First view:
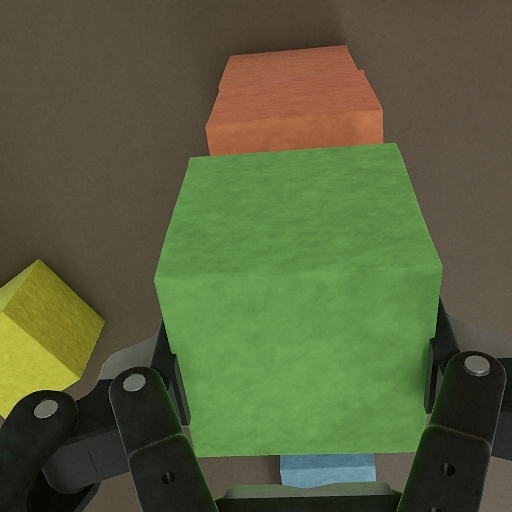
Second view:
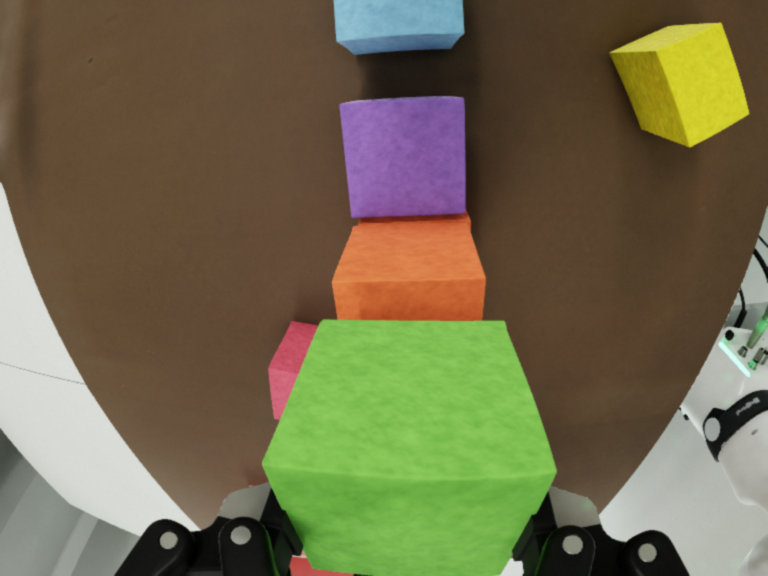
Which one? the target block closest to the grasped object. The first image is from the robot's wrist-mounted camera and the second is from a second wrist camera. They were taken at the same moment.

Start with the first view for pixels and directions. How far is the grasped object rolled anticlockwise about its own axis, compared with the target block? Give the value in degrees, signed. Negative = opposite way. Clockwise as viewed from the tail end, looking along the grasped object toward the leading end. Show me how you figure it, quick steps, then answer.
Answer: Across its leading end, its midline runs from (203, 241) to (392, 229)
Matched to the target block, that would run from (203, 243) to (392, 228)
So it's rolled about 1° clockwise
Final answer: -1

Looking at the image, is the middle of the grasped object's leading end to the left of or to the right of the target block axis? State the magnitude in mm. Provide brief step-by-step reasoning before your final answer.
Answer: Leading end at (296, 235), target block at (299, 198)
Gap along the axis ≈ 29.1 mm
Pushed straight on, it lands at (296, 198)
Its miss has a component of 3.1 px to the left
Scale that way ≈ 2.71 px/mm
Offset = 3.1 / 2.71 = 1.1 mm
Final answer: Left, 1.1 mm

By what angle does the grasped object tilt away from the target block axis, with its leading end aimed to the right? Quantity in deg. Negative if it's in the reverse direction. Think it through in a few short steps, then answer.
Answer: Leading end at (296, 235)
50 mm back along its center line: (301, 342)
If it were straight, that would be at (297, 329)
The difference has a component of 3.8 px to the right
At about 3.93 px/mm, that's 3.8 / 3.93 = 1.0 mm
Its tail end leans asin(1.0 / 50) = 1° that way, so its leading end points to the left
Final answer: -1

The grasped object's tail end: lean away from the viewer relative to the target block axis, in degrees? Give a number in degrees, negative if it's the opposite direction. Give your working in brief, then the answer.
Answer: Leading end at (296, 235)
50 mm back along its center line: (301, 342)
If it were straight, that would be at (297, 329)
The difference has a component of 13.1 px away from the viewer
At about 3.11 px/mm, that's 13.1 / 3.11 = 4.2 mm
Its tail end leans asin(4.2 / 50) = 5° that way, so its leading end points toward the viewer
Final answer: 5

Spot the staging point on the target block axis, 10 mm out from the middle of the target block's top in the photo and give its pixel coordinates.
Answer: (299, 210)

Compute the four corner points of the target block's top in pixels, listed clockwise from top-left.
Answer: (203, 124), (384, 107), (384, 264), (227, 275)

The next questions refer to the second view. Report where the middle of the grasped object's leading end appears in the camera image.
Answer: (412, 390)

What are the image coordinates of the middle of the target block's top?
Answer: (410, 342)

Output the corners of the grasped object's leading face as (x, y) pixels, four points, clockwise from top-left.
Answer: (322, 318), (505, 319), (483, 442), (340, 440)

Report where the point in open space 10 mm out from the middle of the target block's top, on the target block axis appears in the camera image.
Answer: (410, 357)

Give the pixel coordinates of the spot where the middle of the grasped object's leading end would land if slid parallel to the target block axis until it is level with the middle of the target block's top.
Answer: (413, 342)
